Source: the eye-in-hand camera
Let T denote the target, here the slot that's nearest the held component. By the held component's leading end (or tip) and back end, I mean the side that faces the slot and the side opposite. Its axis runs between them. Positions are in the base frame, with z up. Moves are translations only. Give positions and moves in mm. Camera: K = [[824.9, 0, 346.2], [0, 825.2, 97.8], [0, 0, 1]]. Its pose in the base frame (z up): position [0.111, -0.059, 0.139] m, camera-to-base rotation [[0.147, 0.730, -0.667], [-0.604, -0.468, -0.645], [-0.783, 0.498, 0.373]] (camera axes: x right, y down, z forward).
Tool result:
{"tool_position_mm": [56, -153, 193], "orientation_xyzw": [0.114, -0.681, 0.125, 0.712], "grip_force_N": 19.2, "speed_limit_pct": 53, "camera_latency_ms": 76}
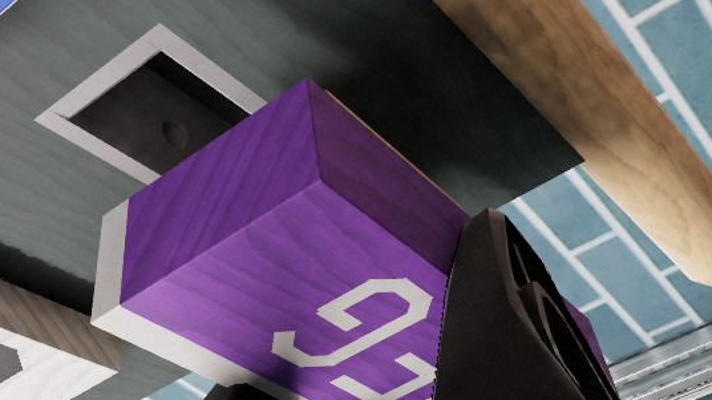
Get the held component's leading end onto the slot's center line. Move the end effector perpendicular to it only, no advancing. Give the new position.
[56, -138, 211]
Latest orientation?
[0.114, -0.681, 0.125, 0.712]
